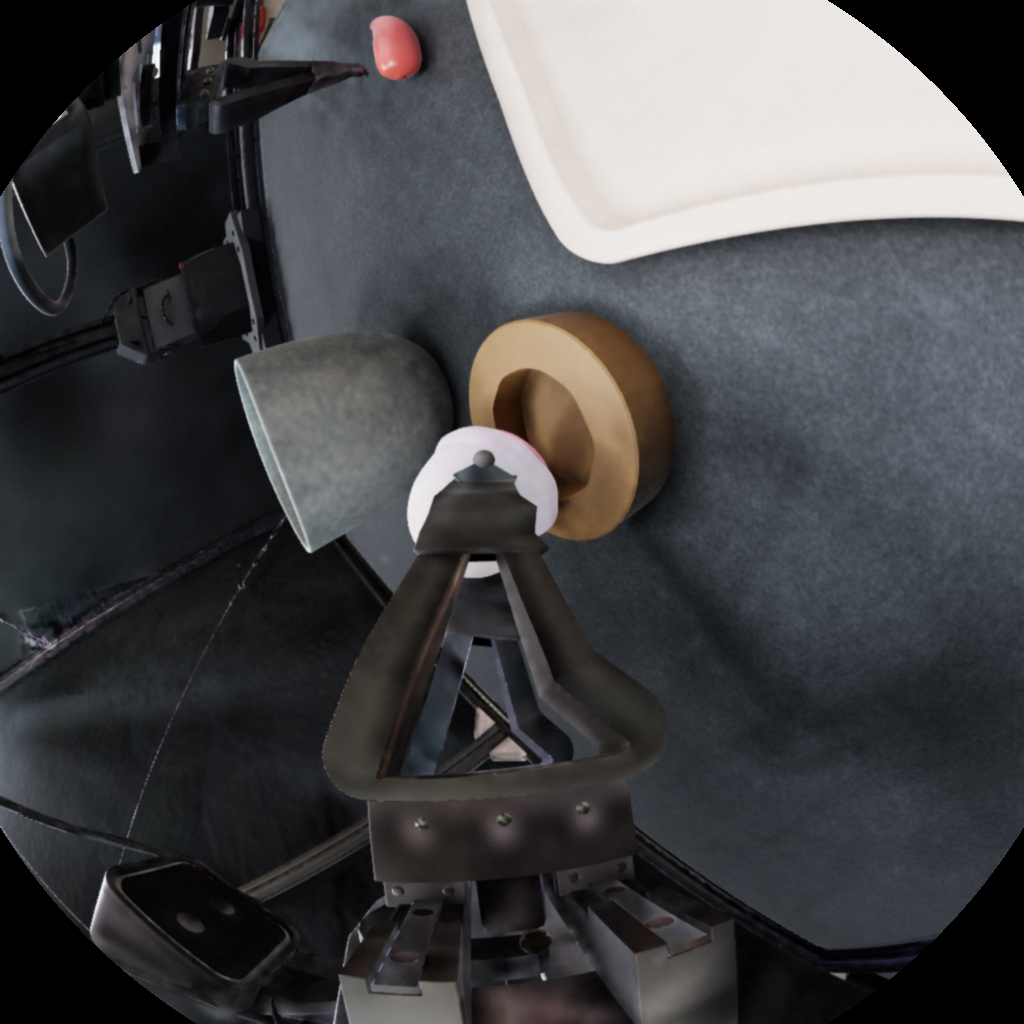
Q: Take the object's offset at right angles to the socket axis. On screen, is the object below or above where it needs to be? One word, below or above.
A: below

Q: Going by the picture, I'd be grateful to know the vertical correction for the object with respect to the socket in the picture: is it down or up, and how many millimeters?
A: Up, 4.3 mm

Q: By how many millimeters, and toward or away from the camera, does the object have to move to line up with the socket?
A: 11.5 mm toward the camera.

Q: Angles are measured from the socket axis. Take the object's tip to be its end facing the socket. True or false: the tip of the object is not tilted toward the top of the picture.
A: False

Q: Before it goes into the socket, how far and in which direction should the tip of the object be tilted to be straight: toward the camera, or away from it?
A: 7° toward the camera

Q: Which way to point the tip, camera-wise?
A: Toward the camera.
